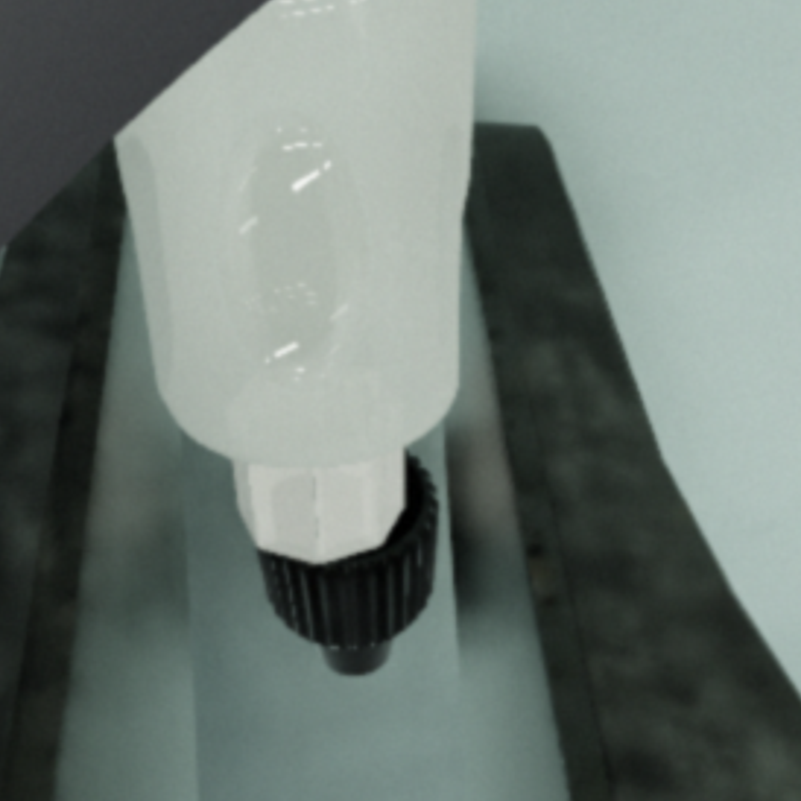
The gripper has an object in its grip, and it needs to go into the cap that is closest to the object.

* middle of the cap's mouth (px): [343, 495]
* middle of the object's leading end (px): [321, 507]
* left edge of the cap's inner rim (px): [261, 503]
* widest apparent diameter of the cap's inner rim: 161 px
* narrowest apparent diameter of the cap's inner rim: 121 px
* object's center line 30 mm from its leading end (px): [294, 111]
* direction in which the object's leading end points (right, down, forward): [0.00, 0.78, 0.62]
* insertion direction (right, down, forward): [0.01, 0.67, 0.74]
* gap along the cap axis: 8.4 mm
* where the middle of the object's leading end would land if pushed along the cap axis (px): [328, 575]

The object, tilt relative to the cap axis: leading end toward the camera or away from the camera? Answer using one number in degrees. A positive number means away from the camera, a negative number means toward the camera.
-9

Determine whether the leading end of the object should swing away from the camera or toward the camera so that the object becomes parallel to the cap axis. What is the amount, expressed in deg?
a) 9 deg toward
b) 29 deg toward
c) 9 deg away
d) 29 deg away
c

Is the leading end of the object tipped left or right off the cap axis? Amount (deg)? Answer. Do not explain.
left, 1 deg

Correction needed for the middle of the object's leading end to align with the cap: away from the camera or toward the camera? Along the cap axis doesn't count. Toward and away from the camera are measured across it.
away
